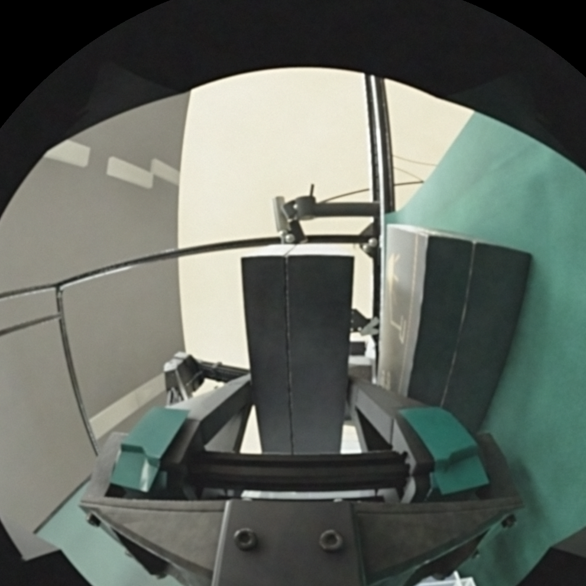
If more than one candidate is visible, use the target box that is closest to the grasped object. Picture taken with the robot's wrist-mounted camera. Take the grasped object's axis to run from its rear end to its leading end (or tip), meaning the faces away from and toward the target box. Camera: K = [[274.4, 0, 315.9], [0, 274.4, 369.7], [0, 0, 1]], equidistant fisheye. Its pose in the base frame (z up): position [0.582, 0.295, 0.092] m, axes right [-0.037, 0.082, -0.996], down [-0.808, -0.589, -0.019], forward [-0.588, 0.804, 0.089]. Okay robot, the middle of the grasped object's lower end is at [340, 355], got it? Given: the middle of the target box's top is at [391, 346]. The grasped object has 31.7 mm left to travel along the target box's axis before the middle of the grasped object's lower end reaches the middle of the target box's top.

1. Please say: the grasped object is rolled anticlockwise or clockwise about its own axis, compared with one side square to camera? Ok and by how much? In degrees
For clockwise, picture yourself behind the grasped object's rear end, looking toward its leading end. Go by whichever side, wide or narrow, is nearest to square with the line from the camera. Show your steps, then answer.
Across its leading end, its midline runs from [335, 433] to [345, 249]
Square to the camera, that would run from [338, 455] to [340, 256]
So it's rolled about 26° clockwise
=> clockwise, 26 degrees
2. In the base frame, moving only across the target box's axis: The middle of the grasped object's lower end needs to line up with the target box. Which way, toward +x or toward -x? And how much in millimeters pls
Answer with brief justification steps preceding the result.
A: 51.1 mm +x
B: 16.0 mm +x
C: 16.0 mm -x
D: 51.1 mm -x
Move toward the bottom of the picture ≈ -6.6 mm, along [-0.85, -0.53, 0.00]
Move further from the camera ≈ -19.6 mm, along [-0.53, 0.85, 0.00]
x: -6.6 × -0.85 + -19.6 × -0.53 = 16.0 mm
=> B
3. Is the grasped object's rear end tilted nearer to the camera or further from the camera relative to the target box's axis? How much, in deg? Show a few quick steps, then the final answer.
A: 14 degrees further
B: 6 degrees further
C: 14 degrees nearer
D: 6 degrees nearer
If it were straight, the grasped object would be seen about 90° from end-on
It's seen about 84° from end-on
Its rear end leans 90 - 84 = 6° nearer to the camera, so its leading end points further from the camera
=> D
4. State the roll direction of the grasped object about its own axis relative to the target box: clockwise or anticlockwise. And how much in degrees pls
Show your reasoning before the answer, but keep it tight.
Across its leading end, its midline runs from [335, 433] to [345, 249]
Matched to the target box, that would run from [334, 430] to [346, 250]
So it's rolled about 4° anticlockwise
=> anticlockwise, 4 degrees
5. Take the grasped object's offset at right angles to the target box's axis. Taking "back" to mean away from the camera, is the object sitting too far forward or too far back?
too far back
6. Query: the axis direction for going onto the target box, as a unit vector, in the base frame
[0.00, 0.00, -1.00]
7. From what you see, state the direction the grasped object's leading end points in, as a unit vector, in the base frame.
[-0.05, 0.09, -0.99]
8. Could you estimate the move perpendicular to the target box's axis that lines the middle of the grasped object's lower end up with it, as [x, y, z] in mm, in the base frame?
[16.0, -13.1, 0.0]
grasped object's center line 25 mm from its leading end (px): [303, 355]
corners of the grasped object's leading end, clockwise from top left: [338, 245], [356, 255], [339, 475], [332, 402]
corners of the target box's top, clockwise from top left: [387, 223], [424, 233], [385, 477], [375, 394]
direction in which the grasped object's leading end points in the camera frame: [1.00, 0.01, 0.01]
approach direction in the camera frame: [1.00, 0.02, -0.09]
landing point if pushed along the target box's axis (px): [386, 356]
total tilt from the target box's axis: 6 degrees
